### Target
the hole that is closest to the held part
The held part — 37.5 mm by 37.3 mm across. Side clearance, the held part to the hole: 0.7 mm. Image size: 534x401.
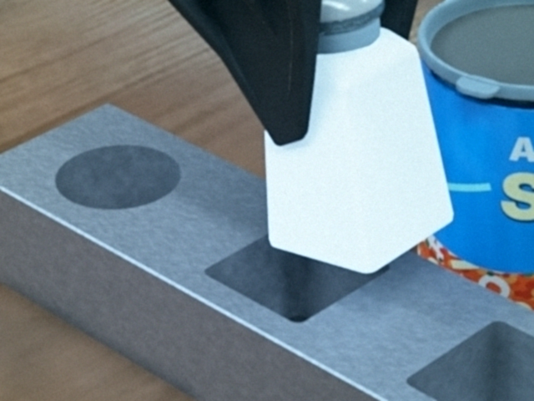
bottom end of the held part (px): [362, 234]
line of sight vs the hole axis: 57 deg
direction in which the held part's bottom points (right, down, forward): [0.14, 0.90, 0.42]
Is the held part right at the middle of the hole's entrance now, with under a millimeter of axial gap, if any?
no
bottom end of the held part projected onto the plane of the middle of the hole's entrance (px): [362, 282]
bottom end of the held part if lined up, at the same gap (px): [295, 220]
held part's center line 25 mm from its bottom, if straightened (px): [361, 155]
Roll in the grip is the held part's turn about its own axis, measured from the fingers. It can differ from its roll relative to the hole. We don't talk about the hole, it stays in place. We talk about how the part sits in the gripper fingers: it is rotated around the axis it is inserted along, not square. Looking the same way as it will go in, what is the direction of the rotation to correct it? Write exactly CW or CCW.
CW
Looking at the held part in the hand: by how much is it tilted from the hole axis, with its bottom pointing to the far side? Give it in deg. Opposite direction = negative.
-6
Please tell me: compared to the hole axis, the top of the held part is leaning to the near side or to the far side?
far side
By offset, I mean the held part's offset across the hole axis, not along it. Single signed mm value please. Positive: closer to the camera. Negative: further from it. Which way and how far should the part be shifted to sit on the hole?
-7.2
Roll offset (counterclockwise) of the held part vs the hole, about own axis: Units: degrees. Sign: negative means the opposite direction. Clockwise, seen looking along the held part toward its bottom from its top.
3
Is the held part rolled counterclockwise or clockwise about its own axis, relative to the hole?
counterclockwise
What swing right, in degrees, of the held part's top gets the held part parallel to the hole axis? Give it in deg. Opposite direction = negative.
7
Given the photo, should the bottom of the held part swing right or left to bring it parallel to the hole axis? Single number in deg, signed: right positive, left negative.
-7
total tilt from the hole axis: 9 deg
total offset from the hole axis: 19.6 mm
